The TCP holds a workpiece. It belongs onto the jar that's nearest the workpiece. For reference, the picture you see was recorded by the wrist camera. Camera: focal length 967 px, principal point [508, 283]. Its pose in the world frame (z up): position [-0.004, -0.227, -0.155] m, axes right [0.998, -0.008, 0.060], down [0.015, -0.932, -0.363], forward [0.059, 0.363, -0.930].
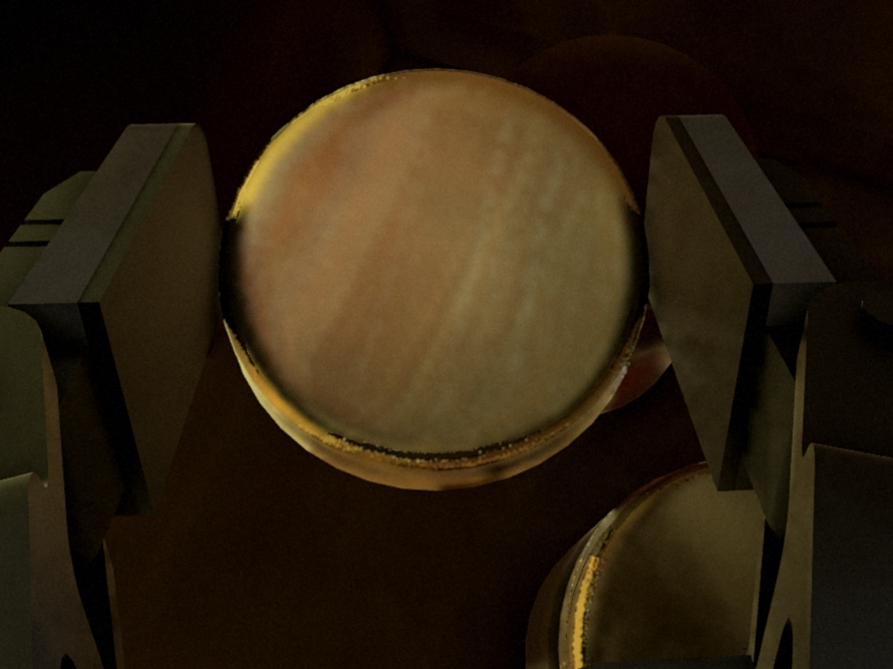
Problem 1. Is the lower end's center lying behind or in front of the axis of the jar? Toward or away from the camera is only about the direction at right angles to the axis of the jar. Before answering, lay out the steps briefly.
Lower end at [437, 282], jar at [620, 151]
Gap along the axis ≈ 18.3 mm
Pushed straight on, it lands at [438, 329]
Its miss has a component of 210.4 px toward the viewer
Scale that way ≈ 6.15 px/mm
Offset = 210.4 / 6.15 = 34.2 mm
Answer: In front

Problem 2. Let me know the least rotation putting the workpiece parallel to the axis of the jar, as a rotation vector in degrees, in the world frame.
[-1, 0, 0]

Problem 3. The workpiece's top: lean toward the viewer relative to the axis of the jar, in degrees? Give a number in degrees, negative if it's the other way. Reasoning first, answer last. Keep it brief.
If it were straight, the workpiece would be seen about 21° from end-on
It's seen about 20° from end-on
Its top leans 21 - 20 = 1° toward the viewer, so its lower end points away from the viewer
Answer: 1

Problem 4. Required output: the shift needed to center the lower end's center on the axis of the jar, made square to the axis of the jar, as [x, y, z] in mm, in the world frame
[27.4, 29.3, 0.0]

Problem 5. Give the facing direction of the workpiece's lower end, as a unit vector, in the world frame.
[0.01, 0.02, -1.00]

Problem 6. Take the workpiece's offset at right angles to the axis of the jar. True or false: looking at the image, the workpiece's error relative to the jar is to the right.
False

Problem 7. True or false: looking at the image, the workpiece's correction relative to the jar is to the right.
True

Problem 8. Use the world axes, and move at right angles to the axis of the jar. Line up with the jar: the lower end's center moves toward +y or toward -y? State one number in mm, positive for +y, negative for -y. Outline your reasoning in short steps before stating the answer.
Move to the right ≈ 20.9 mm, along [0.98, -0.20, 0.00]
Move away from the viewer ≈ 34.2 mm, along [0.20, 0.98, 0.00]
y: 20.9 × -0.2 + 34.2 × 0.98 = 29.3 mm
Answer: 29.3

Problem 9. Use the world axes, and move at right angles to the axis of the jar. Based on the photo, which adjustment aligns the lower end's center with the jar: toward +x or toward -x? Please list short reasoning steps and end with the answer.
Move to the right ≈ 20.9 mm, along [0.98, -0.20, 0.00]
Move away from the viewer ≈ 34.2 mm, along [0.20, 0.98, 0.00]
x: 20.9 × 0.98 + 34.2 × 0.2 = 27.3 mm
Answer: +x

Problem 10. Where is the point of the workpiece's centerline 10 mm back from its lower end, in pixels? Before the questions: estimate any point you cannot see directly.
[436, 252]

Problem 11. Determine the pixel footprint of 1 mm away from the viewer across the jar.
5.6

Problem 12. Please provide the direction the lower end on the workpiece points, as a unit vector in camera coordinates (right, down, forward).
[-0.05, 0.34, 0.94]

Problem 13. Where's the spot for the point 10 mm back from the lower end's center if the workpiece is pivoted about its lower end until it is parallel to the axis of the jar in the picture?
[437, 250]
